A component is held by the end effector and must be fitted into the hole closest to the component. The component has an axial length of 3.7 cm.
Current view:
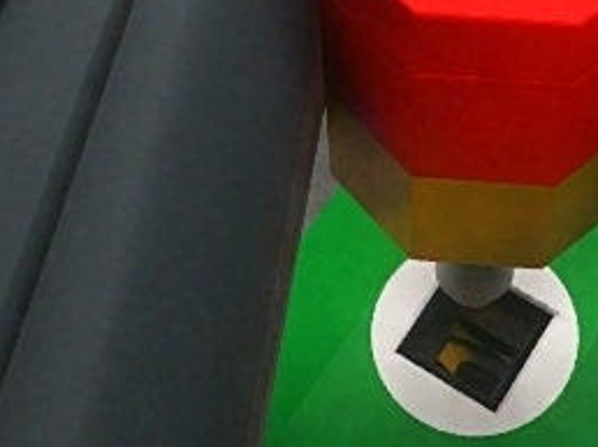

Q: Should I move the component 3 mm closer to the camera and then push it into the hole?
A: No. Swing the component's back end 5° closer to the camera, pivoting on its leading end. Then make that move, and push it straight in.
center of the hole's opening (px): (475, 332)
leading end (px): (473, 283)
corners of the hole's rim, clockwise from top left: (459, 263), (548, 316), (492, 404), (401, 348)
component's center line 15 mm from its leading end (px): (483, 154)
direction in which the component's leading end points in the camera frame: [-0.04, 0.64, 0.77]
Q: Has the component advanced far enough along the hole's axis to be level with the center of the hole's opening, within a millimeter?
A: yes
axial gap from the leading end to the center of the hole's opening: 1 mm
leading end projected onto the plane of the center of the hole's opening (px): (473, 286)
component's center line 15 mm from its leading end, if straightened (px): (479, 174)
